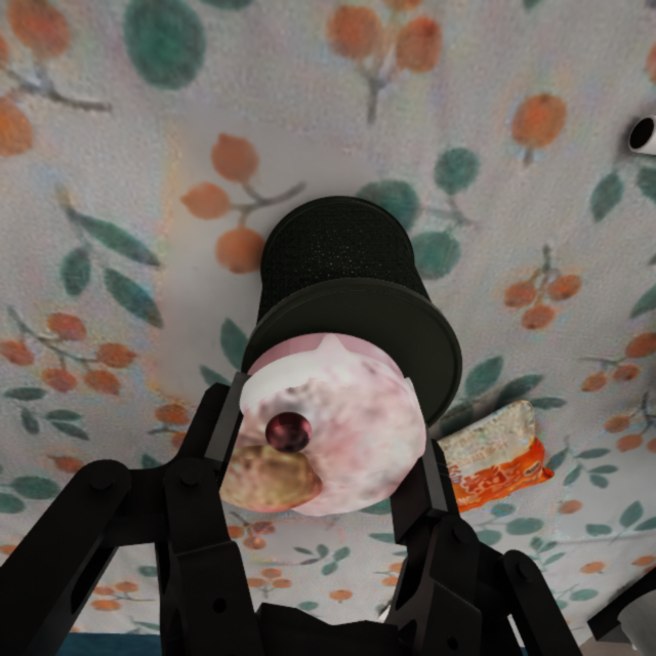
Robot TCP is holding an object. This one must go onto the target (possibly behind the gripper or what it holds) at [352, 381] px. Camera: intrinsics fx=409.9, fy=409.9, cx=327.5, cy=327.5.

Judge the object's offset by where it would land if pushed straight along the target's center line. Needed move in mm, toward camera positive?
3.6 mm
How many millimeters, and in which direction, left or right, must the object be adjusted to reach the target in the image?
11.1 mm, right
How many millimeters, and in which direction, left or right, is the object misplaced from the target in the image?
11.1 mm, left
